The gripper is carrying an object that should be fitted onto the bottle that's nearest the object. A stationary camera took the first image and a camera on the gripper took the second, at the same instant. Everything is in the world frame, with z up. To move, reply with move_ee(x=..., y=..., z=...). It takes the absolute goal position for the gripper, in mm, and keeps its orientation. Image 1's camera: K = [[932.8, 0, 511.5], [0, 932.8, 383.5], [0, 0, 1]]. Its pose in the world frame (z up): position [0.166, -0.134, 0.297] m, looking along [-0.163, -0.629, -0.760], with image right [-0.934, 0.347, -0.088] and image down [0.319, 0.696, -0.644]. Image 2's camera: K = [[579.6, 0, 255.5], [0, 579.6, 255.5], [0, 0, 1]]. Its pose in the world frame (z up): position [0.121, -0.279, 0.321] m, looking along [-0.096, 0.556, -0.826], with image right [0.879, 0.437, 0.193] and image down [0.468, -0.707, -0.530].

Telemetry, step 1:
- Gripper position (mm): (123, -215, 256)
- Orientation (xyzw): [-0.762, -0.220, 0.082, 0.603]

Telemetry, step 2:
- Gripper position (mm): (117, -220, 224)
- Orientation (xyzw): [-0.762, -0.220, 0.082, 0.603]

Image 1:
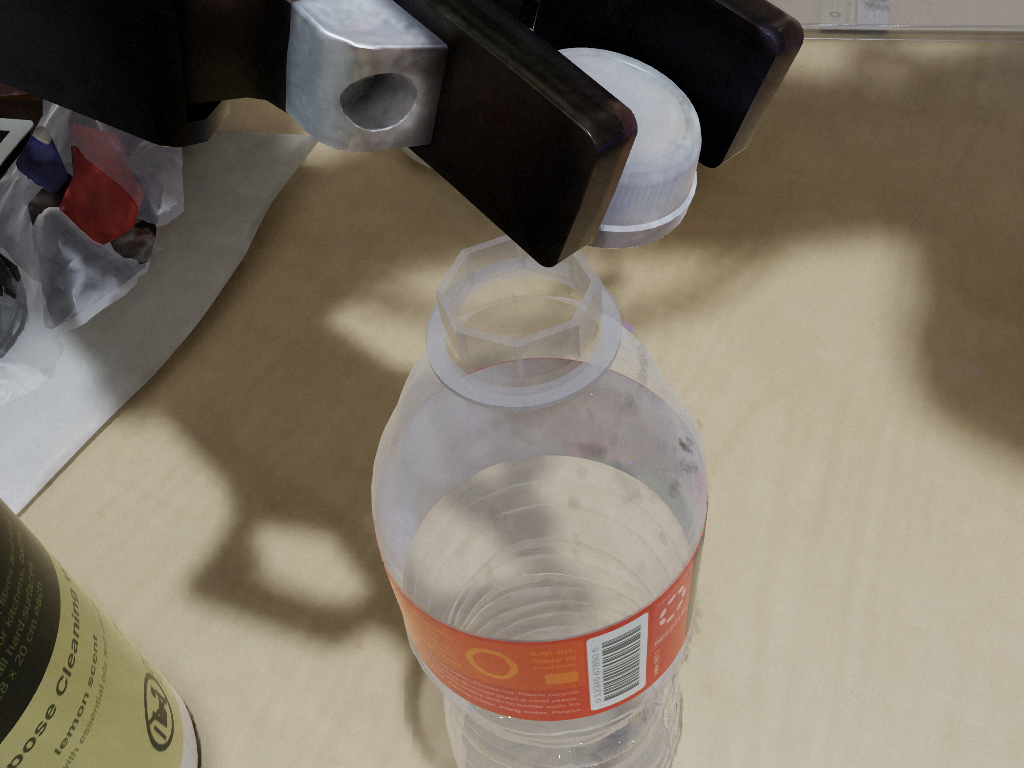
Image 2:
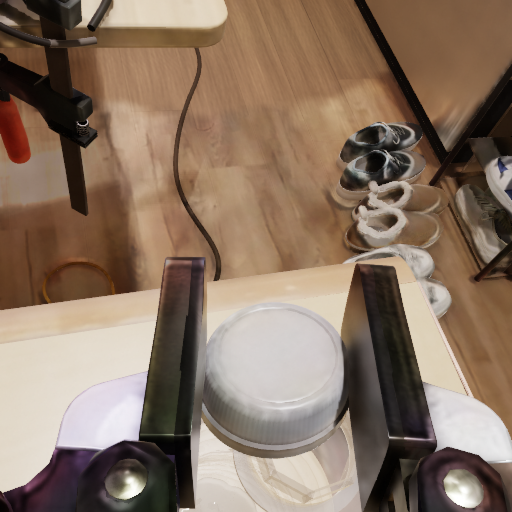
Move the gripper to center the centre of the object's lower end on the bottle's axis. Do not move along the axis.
move_ee(x=130, y=-218, z=224)
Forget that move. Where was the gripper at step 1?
(123, -215, 256)
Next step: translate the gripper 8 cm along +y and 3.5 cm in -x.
move_ee(x=82, y=-140, z=224)
